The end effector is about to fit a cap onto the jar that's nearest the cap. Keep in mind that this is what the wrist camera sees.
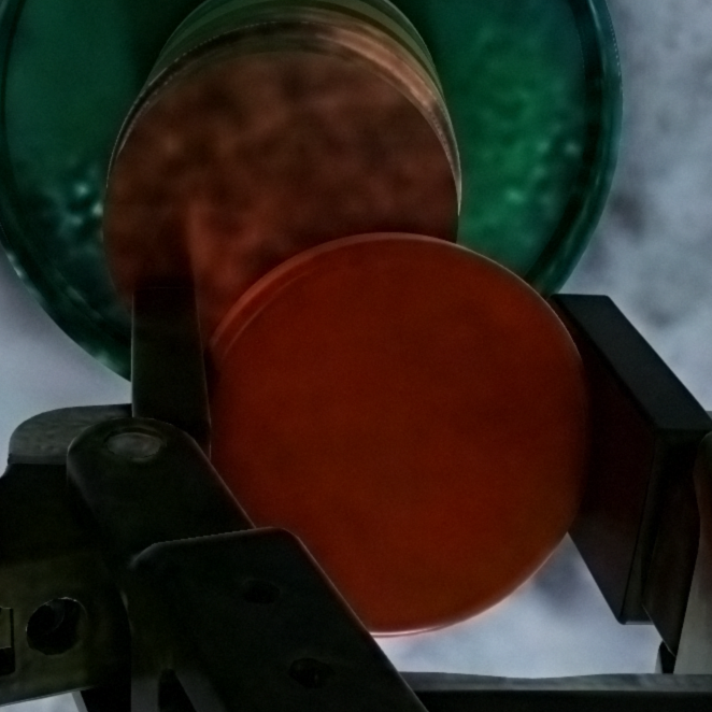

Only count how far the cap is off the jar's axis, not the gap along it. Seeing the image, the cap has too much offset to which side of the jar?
The right
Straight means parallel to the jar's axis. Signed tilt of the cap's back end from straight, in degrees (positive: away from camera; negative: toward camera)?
-14°
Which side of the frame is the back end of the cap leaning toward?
Right
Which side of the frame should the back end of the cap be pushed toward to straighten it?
Left
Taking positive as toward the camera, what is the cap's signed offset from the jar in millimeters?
-21.1 mm
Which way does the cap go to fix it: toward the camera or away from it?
Toward the camera, 21.1 mm.
